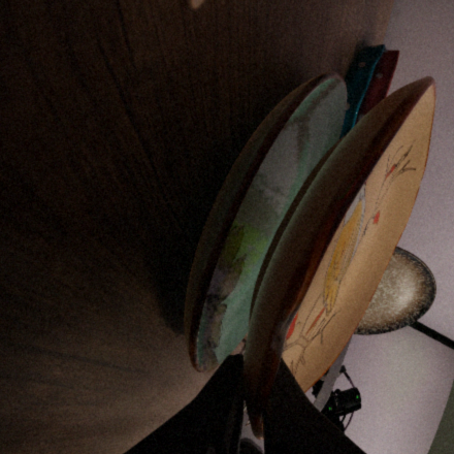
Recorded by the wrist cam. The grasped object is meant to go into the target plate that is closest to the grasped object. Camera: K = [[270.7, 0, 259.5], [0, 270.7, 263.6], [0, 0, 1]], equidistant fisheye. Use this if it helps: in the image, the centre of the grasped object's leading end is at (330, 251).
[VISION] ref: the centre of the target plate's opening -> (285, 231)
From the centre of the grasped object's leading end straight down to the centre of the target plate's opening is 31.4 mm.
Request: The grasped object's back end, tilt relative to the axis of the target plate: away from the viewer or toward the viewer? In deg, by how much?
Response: 16 degrees toward

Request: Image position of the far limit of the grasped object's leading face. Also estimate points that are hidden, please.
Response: (351, 261)

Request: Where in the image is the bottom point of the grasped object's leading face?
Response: (275, 356)

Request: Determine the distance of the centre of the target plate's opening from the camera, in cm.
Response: 17.6 cm

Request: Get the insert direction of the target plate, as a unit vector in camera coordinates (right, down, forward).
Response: [-0.87, -0.44, 0.20]

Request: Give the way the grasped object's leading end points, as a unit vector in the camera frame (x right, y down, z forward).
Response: [-0.77, -0.45, 0.46]

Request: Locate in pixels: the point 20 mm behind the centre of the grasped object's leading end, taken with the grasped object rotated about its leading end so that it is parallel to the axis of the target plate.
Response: (362, 267)
